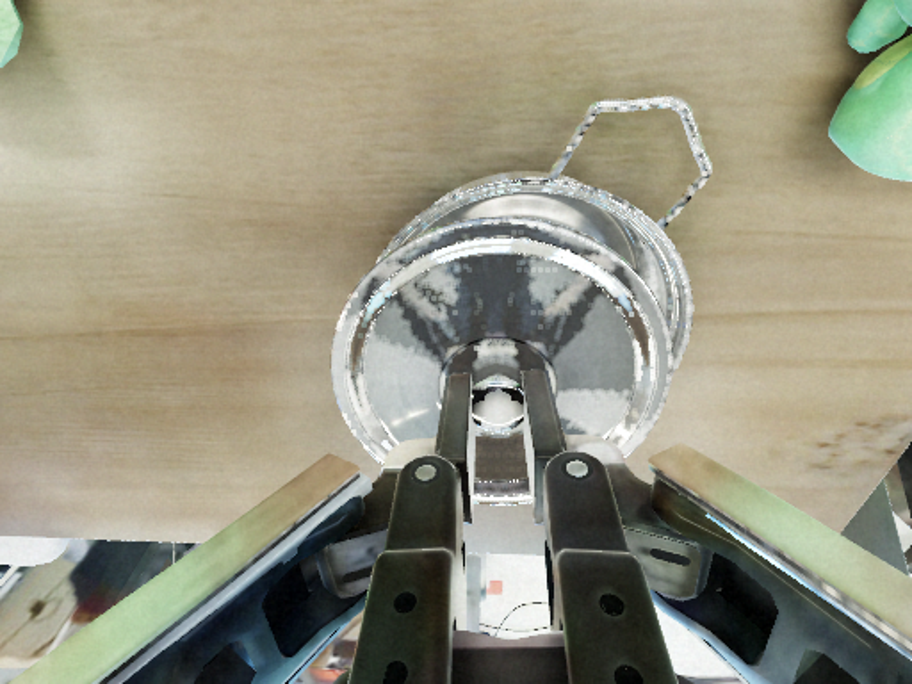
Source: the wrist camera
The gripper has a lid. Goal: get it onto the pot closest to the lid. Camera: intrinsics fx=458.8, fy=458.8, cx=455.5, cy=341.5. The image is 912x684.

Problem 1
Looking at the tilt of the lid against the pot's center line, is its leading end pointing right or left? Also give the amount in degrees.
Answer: Left, 1°
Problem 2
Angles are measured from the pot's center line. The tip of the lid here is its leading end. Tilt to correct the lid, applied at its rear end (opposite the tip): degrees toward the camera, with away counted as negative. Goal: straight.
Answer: -7°
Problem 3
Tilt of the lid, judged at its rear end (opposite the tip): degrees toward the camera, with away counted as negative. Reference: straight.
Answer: 7°
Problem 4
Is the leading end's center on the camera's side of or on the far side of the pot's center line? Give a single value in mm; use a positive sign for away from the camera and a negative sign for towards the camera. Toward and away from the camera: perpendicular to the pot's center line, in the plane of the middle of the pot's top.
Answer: +6
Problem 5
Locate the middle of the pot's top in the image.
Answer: [521, 342]
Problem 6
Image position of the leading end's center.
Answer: [496, 382]
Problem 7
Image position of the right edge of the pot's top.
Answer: [691, 333]
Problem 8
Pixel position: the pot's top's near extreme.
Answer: [515, 177]
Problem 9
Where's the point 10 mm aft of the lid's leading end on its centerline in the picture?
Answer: [497, 402]
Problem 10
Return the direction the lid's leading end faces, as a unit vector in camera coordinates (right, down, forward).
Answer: [0.06, -0.48, 0.87]
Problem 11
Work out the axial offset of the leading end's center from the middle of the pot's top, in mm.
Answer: 11 mm
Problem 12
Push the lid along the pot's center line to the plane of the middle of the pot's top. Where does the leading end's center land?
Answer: [496, 359]
